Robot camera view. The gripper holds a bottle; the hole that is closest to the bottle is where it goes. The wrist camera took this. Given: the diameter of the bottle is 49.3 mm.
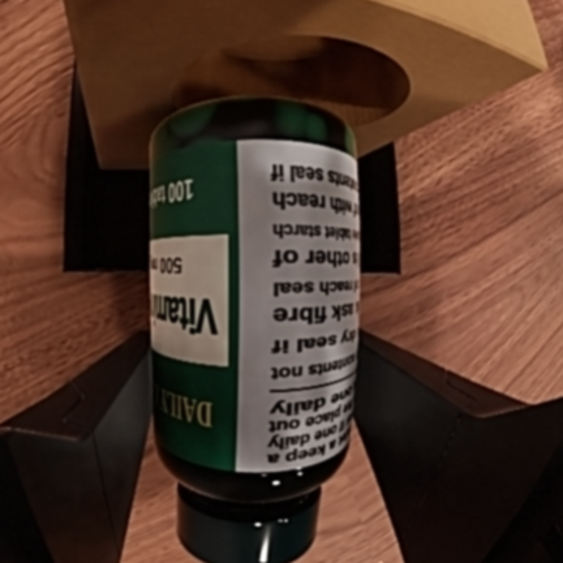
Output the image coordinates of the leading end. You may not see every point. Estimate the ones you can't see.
(251, 126)

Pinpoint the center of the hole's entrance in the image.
(291, 97)

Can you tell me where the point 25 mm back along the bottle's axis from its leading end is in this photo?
(254, 227)

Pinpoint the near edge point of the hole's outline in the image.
(293, 34)

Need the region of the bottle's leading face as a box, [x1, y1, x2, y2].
[158, 90, 344, 150]

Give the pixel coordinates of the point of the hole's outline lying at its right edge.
(406, 100)

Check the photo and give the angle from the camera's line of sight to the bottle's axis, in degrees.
72

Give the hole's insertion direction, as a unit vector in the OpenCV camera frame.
[0.00, -1.00, -0.03]

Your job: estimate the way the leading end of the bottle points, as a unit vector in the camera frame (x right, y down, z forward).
[-0.01, -1.00, -0.06]

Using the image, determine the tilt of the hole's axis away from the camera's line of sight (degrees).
66

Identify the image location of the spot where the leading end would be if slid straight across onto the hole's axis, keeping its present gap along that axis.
(291, 101)

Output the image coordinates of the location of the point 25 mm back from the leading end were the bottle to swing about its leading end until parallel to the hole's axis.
(254, 227)

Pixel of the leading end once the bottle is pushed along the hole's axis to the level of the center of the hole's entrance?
(251, 123)

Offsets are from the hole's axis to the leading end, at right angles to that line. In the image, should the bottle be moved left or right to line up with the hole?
Right

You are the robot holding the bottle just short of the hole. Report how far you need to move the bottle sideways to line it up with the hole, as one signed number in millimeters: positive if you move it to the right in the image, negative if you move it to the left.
+9.2 mm

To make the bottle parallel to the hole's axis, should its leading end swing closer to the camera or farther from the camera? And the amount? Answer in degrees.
2 deg farther

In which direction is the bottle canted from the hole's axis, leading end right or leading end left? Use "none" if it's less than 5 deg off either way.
none

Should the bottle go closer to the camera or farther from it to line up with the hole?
Closer

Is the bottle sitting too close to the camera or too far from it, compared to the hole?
Too far
